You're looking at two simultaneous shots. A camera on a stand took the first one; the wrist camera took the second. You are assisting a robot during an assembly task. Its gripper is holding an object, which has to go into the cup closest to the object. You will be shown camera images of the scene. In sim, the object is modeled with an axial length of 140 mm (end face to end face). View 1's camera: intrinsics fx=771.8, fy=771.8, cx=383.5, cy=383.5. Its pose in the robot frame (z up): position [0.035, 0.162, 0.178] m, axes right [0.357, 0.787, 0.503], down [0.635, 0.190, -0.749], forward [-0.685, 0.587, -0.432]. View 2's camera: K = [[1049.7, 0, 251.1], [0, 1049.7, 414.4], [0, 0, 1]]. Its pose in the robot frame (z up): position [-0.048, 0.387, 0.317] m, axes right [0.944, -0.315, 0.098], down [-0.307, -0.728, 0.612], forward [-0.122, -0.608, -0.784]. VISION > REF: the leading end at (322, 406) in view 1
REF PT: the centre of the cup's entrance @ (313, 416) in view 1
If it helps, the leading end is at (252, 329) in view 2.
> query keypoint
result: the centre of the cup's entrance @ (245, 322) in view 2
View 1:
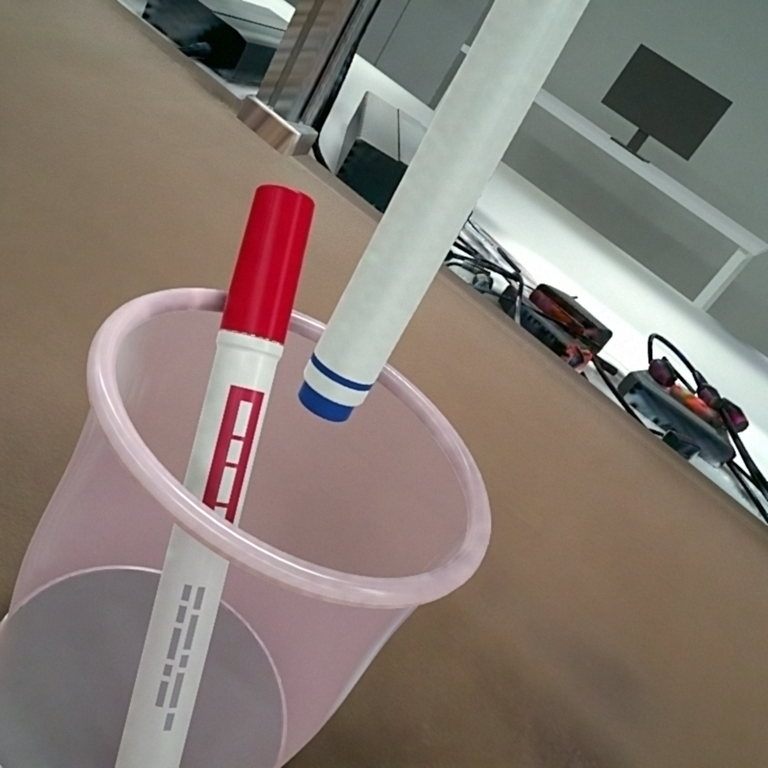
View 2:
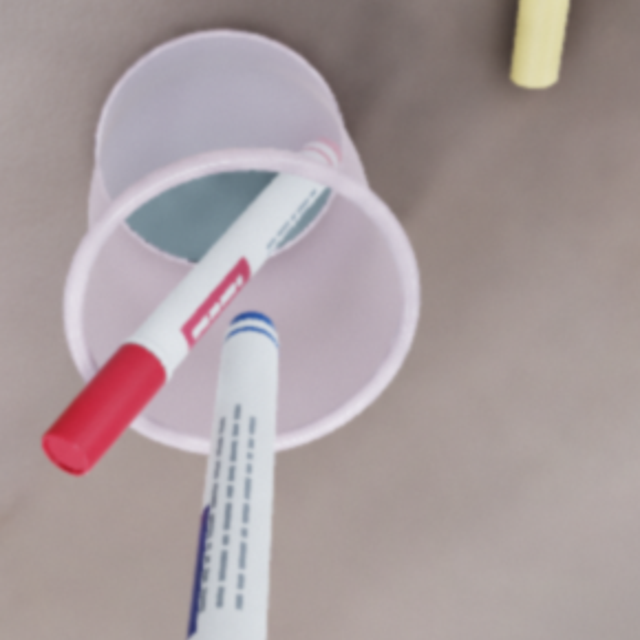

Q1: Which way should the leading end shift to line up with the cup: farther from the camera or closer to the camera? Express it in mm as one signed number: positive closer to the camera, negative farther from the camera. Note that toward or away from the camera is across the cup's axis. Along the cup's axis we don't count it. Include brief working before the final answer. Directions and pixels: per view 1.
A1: View 1: leading end at (322, 406), cup at (313, 416)
View 2: leading end at (252, 329), cup at (245, 322)
Let g be the gap along the axis, d the offset away from view 1's camera, and s the offset to the right in view 1
s ≈ 0.6 mm
In view 1 it looks 2.6 mm out along the axis: 0.86 g + 0.51 d = 2.6
In view 2 it looks 1.4 mm across the axis (right is positive): -0.89 d + 0.45 s = 1.4
Solving: g = 3.8 mm, d = -1.3 mm
So: -1.3
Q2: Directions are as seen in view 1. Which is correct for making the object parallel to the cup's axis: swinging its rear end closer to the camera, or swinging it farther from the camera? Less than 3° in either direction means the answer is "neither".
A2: closer
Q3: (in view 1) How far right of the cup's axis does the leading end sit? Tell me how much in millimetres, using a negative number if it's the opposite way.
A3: +0.6
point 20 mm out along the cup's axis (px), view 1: (360, 340)
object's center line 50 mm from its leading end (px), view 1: (444, 181)
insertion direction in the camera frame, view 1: [-0.50, 0.75, 0.43]
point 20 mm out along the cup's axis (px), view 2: (253, 368)
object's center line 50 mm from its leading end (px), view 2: (240, 465)
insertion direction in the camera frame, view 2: [-0.10, -0.61, 0.78]
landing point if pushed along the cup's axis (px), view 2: (250, 321)
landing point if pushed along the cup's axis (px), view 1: (313, 420)
